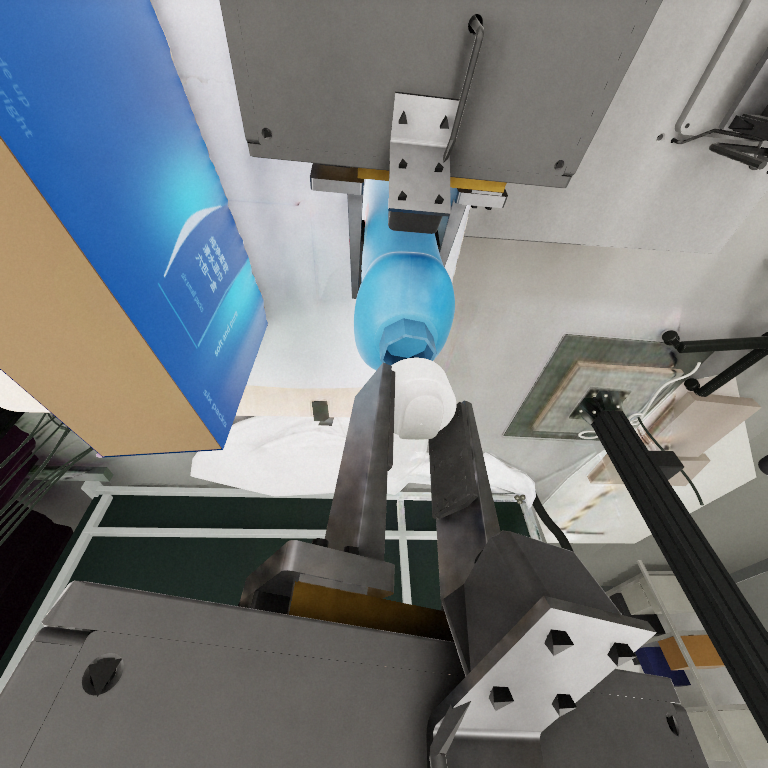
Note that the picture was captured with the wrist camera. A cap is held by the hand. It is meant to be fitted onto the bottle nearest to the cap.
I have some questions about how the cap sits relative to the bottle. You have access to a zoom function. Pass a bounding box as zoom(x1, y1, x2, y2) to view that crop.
zoom(330, 310, 500, 480)
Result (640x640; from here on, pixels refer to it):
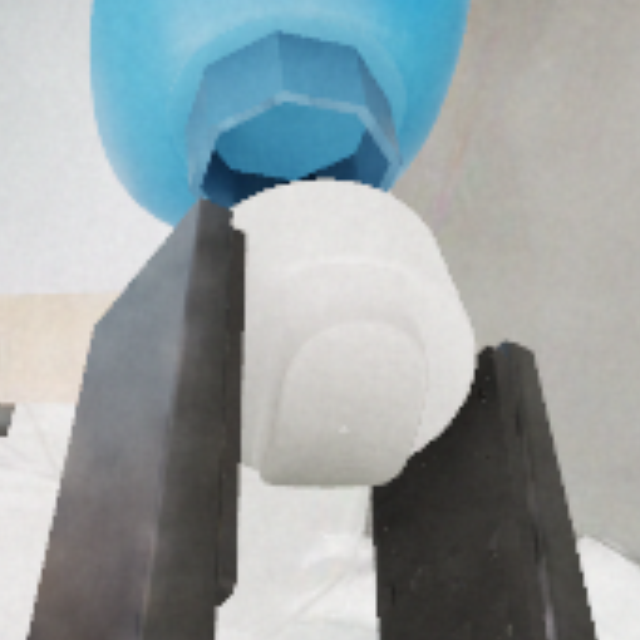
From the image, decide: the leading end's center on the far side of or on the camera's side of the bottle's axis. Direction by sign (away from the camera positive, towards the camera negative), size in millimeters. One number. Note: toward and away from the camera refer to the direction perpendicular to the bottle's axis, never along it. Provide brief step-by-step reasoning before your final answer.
Leading end at [312, 292], bottle at [294, 176]
Gap along the axis ≈ 14.8 mm
Pushed straight on, it lands at [301, 209]
Its miss has a component of 33.3 px away from the camera
Scale that way ≈ 5.88 px/mm
Offset = 33.3 / 5.88 = 5.7 mm
Final answer: 5.7
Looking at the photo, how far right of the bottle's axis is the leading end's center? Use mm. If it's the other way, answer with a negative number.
0.4
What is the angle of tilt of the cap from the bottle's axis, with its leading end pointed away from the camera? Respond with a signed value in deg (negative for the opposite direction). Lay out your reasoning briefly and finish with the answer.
If it were straight, the cap would be seen about 47° from end-on
It's seen about 37° from end-on
Its back end leans 47 - 37 = 10° towards the camera, so its leading end points away from the camera
Final answer: 10
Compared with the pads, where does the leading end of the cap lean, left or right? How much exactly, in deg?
0°
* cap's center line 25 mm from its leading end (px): [344, 432]
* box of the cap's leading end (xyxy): [181, 180, 442, 392]
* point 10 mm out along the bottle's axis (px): [301, 231]
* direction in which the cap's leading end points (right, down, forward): [-0.07, -0.58, 0.81]
